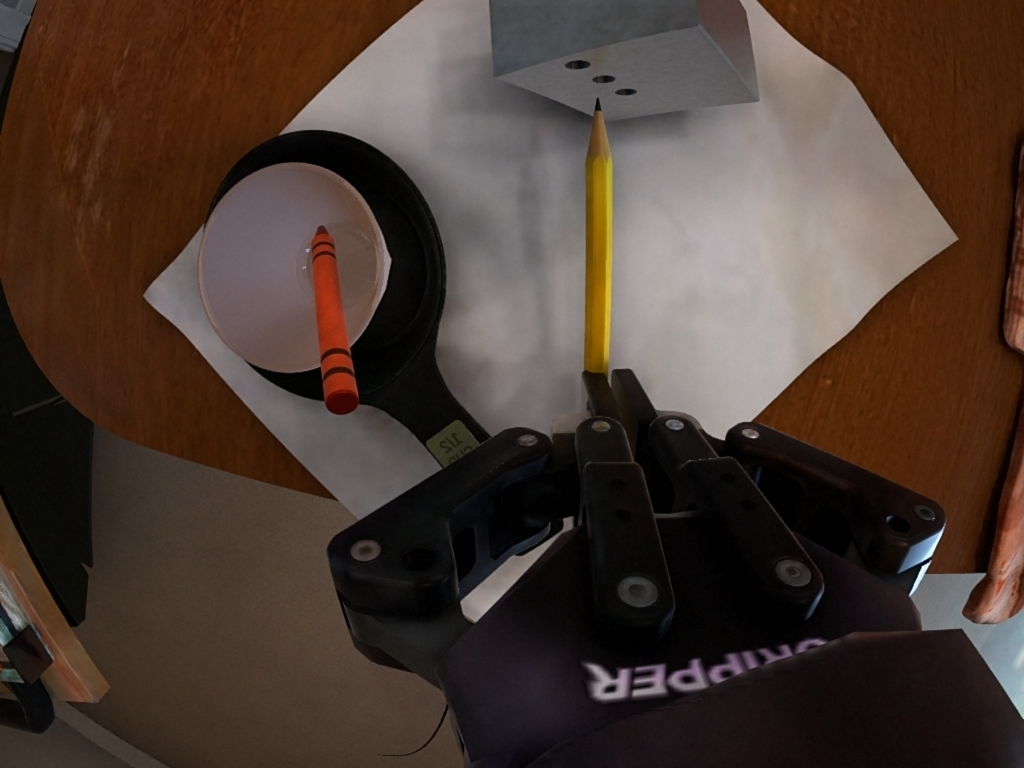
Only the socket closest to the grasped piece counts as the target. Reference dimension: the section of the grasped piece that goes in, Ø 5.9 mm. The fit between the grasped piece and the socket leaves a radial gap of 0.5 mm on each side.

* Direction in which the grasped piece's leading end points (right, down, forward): [-0.02, -0.94, -0.35]
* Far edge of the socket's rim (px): (604, 83)
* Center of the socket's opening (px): (603, 79)
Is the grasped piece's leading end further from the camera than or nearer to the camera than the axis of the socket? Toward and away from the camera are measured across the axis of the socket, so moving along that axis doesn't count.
Further
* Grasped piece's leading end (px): (597, 97)
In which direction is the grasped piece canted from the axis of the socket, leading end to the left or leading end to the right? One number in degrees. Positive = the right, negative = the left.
3.6
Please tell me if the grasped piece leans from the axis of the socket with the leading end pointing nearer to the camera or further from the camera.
Nearer
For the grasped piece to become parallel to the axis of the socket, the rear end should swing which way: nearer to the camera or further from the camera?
Nearer
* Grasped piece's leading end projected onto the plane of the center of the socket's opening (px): (596, 82)
